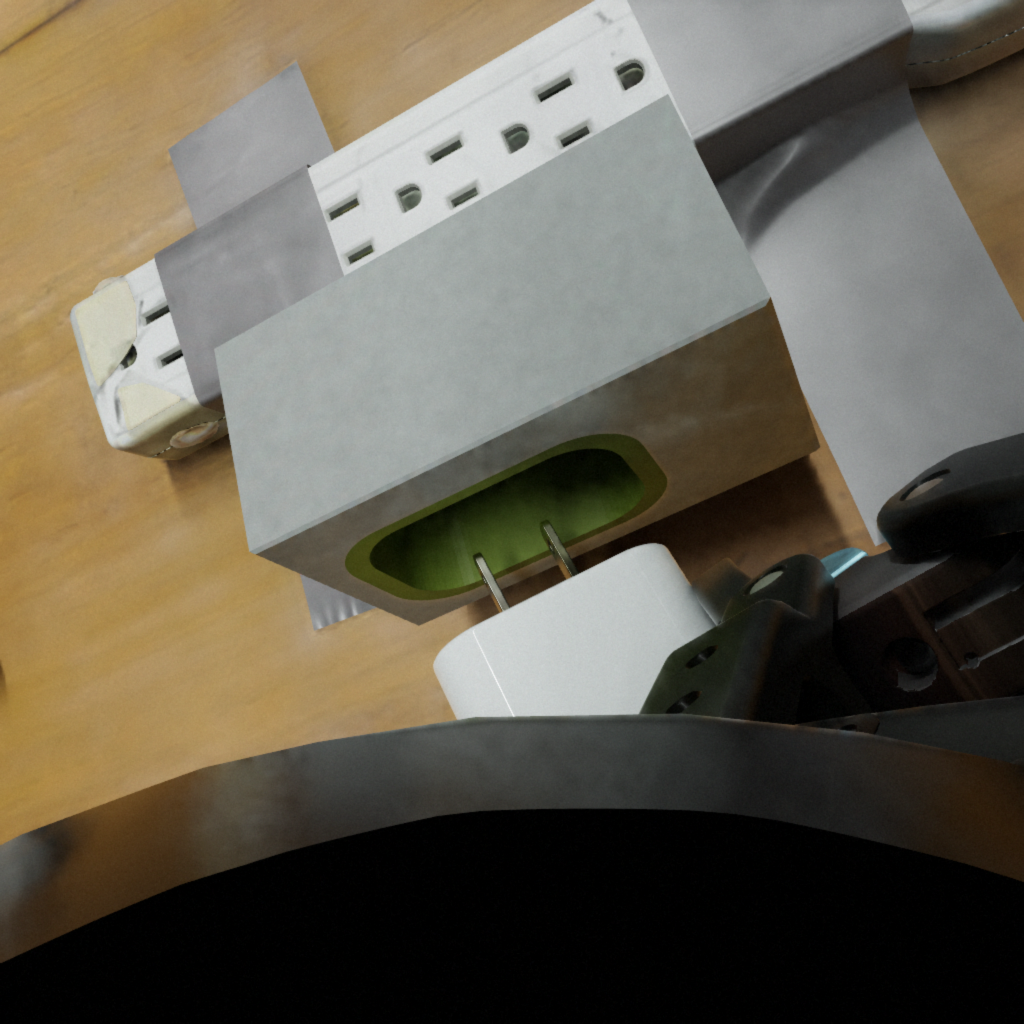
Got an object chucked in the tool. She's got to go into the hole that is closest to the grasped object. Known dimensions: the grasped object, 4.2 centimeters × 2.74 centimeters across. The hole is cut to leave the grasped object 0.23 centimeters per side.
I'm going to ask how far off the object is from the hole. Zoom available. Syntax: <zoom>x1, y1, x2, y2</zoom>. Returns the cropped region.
<zoom>130, 390, 670, 930</zoom>
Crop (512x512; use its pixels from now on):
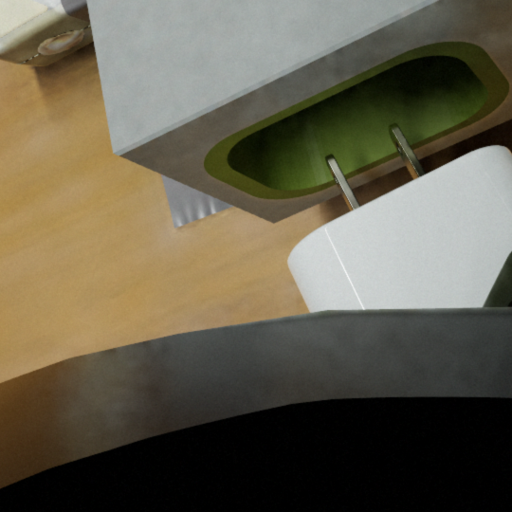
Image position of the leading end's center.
(360, 143)
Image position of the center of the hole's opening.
(359, 129)
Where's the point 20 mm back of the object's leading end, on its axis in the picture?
(411, 236)
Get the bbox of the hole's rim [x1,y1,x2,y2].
[228, 55, 487, 189]
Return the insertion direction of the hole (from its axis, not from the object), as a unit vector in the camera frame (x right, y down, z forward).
[-0.27, -0.86, 0.43]
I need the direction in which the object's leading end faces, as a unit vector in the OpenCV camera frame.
[-0.44, -0.78, 0.44]
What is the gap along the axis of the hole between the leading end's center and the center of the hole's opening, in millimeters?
2.7
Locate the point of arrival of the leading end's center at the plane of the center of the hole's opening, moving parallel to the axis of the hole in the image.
(356, 129)
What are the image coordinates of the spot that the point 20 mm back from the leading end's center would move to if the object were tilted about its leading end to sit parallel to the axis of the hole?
(391, 244)
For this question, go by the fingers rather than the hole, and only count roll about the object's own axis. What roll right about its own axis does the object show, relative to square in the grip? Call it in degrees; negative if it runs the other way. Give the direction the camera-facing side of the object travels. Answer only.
18
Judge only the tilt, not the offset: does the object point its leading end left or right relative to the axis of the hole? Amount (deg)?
11 deg left
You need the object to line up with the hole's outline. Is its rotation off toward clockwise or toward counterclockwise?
It's off toward clockwise.
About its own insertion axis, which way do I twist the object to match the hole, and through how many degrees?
Counterclockwise, through 19 degrees.
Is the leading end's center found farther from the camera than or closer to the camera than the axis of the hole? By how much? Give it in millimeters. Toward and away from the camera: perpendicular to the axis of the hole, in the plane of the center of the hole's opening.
0.1 mm closer
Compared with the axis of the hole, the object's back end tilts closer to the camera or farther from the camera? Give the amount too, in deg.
1 deg closer
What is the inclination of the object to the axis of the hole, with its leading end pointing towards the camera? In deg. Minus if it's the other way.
-1
